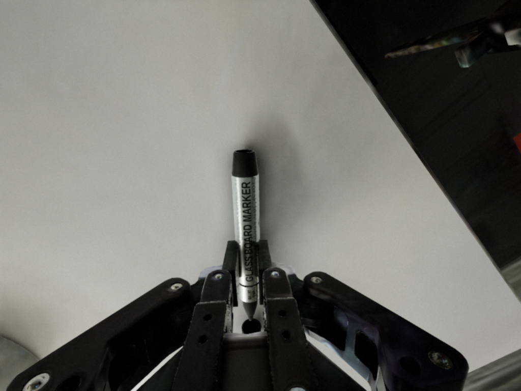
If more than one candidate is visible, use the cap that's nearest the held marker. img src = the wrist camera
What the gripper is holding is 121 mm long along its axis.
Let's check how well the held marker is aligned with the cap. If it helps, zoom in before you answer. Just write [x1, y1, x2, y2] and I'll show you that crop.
[190, 280, 290, 380]
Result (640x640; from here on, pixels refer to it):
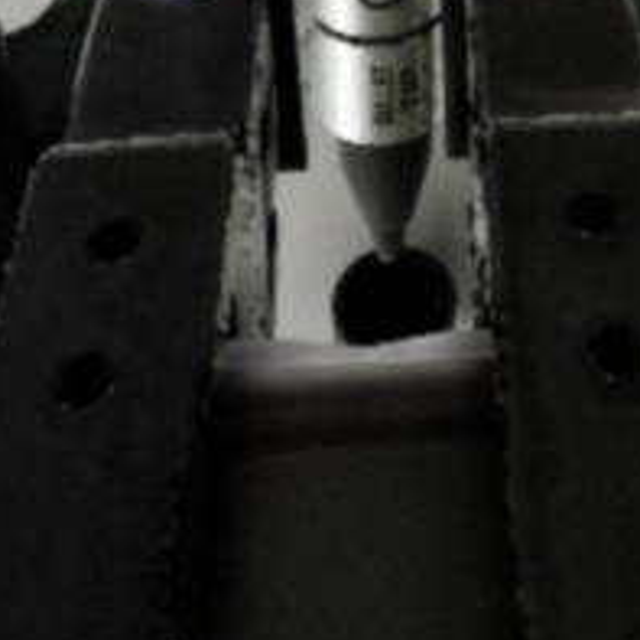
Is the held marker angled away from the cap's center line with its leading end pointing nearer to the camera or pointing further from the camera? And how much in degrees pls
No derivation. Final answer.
Nearer, 3°
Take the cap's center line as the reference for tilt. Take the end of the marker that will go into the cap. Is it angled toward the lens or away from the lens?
Toward the lens
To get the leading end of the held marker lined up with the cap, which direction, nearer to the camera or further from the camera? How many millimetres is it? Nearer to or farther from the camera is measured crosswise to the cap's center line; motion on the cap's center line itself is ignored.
Further, 8 mm
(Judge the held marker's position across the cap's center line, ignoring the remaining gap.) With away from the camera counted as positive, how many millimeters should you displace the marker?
8 mm
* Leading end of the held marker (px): [388, 257]
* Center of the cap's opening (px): [394, 300]
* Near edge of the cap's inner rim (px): [397, 353]
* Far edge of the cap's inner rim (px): [392, 252]
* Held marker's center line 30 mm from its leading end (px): [380, 42]
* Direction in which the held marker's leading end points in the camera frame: [0.01, 0.94, 0.35]
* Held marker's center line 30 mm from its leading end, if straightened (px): [378, 53]
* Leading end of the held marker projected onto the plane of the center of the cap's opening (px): [393, 365]
